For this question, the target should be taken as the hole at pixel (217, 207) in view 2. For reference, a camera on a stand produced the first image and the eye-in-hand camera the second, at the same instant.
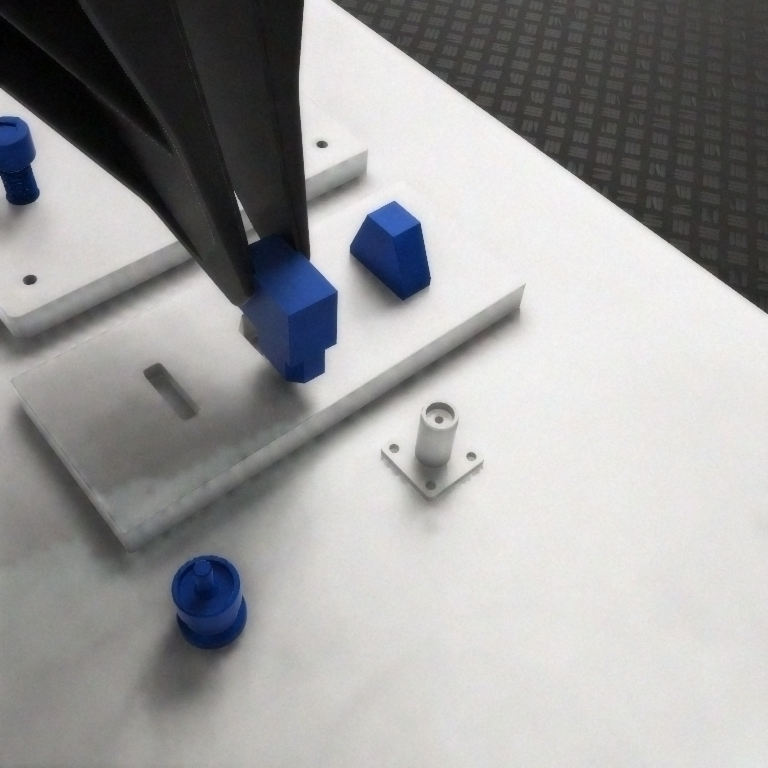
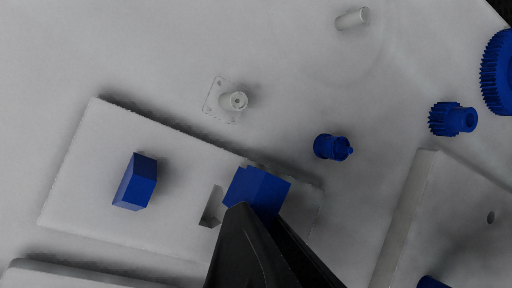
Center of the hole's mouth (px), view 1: [270, 335]
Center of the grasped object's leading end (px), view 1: [288, 356]
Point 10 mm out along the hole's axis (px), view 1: [268, 306]
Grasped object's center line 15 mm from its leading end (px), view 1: [285, 311]
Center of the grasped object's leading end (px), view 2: [238, 187]
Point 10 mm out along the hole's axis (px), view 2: [225, 214]
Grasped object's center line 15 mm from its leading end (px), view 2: [253, 196]
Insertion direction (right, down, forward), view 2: [-0.43, -0.10, 0.90]
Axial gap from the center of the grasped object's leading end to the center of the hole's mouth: 6.0 mm
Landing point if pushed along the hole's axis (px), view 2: [233, 184]
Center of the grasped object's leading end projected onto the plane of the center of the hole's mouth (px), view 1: [288, 372]
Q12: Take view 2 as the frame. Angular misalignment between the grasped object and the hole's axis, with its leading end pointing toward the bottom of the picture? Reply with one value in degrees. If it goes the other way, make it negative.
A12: -0.5
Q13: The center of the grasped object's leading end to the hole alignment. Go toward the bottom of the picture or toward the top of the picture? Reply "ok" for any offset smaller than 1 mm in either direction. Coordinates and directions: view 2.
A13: Down
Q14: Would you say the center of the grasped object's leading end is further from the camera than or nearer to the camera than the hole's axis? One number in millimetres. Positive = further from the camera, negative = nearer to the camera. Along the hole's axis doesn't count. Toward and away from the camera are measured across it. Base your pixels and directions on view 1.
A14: -11.5
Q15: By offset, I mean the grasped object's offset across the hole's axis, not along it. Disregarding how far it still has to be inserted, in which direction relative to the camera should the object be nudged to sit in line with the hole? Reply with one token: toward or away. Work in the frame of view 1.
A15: away
